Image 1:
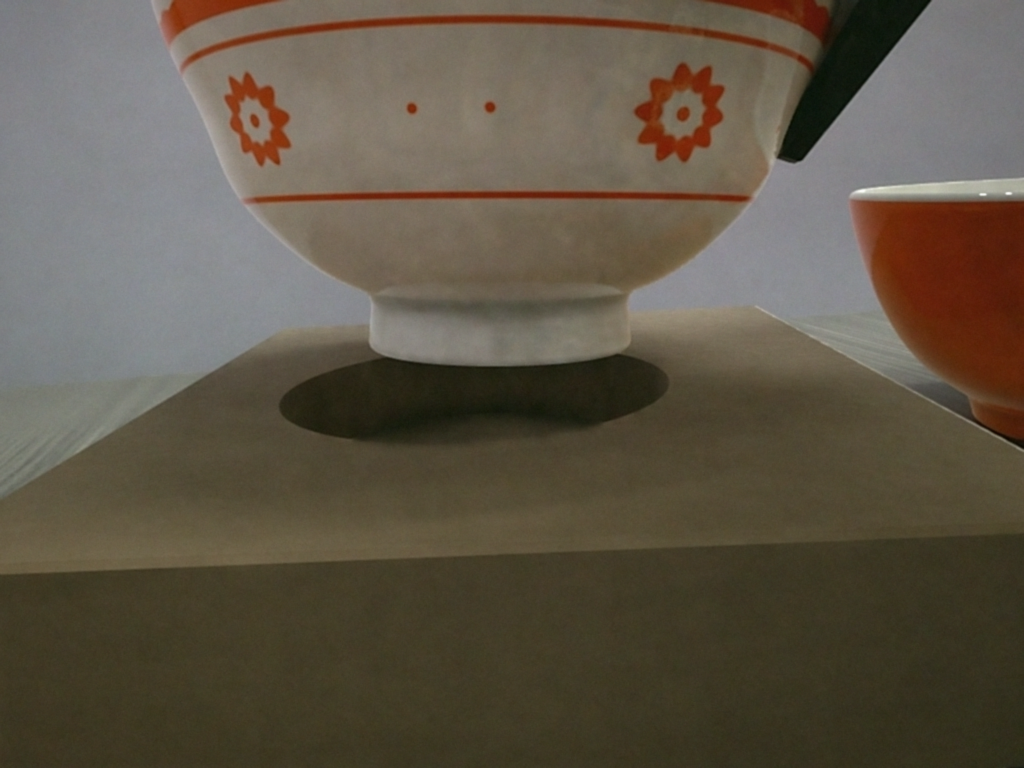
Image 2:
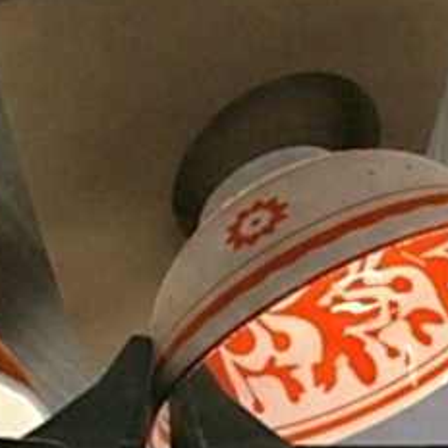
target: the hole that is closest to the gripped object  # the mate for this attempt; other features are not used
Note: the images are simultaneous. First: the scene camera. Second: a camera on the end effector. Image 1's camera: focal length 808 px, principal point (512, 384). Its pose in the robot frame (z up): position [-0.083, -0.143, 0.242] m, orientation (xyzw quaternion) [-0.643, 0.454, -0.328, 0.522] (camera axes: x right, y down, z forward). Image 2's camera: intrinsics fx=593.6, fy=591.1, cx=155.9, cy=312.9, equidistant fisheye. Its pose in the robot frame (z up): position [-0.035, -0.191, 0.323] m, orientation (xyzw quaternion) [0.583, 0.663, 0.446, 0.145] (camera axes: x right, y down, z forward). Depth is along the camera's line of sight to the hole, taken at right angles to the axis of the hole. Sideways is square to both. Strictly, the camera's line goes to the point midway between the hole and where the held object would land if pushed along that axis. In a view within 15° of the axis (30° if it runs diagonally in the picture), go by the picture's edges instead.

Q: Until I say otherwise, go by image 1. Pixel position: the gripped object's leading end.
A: (500, 345)
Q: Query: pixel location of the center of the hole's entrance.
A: (475, 383)
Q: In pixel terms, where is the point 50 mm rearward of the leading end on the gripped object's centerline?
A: (498, 76)
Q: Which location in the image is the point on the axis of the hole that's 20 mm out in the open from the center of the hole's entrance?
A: (468, 277)
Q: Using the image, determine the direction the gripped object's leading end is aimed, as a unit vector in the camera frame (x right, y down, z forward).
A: [0.00, 0.98, 0.19]
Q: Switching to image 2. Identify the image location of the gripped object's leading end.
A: (275, 208)
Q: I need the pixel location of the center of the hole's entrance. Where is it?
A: (283, 173)
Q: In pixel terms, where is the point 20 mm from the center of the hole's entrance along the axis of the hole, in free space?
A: (315, 217)
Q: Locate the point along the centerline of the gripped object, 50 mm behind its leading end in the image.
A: (349, 343)
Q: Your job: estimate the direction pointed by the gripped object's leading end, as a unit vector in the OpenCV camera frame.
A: [-0.29, -0.80, 0.52]
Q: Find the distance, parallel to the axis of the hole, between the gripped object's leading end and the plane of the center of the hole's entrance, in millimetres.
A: 5 mm
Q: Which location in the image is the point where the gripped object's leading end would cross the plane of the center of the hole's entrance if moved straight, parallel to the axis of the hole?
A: (267, 196)
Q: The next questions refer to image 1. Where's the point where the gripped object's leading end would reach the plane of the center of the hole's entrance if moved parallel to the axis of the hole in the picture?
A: (501, 372)
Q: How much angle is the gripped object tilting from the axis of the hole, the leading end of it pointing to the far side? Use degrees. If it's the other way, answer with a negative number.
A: -3
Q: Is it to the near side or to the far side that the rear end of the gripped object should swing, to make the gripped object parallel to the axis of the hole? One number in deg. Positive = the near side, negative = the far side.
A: 3
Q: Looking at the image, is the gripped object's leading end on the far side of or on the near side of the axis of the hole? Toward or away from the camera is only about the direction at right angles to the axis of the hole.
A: Far side
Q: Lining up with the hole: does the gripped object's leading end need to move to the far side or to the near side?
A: Near side
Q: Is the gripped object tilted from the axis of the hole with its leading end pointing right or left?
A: Left
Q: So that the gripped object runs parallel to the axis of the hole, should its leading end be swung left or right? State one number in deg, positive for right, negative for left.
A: 3
